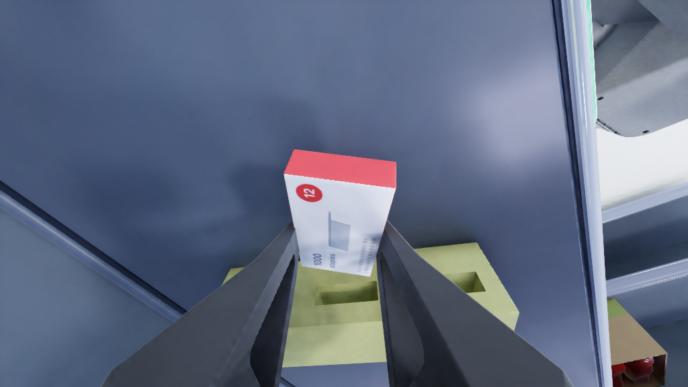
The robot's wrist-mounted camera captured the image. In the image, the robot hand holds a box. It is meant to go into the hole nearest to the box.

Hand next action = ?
Tilt the box's rear end 8 deg left and 20 deg away from the camera, pivoting on its leading end. Twist it 7 deg counterclockwise, as seen from its rear end. Then slide it straight in.
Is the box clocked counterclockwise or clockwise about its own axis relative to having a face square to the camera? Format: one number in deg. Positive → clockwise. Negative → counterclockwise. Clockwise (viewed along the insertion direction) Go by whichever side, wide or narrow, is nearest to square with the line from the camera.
7
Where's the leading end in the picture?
(337, 260)
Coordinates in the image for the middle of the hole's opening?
(346, 292)
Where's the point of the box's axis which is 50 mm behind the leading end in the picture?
(340, 200)
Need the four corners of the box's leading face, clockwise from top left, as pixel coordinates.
(307, 244), (372, 254), (370, 277), (301, 266)
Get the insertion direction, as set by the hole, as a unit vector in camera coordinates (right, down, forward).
[0.18, 0.85, 0.50]
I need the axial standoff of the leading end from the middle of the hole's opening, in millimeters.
27.2 mm
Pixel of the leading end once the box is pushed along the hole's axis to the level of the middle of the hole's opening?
(346, 293)
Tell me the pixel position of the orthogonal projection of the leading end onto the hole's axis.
(337, 260)
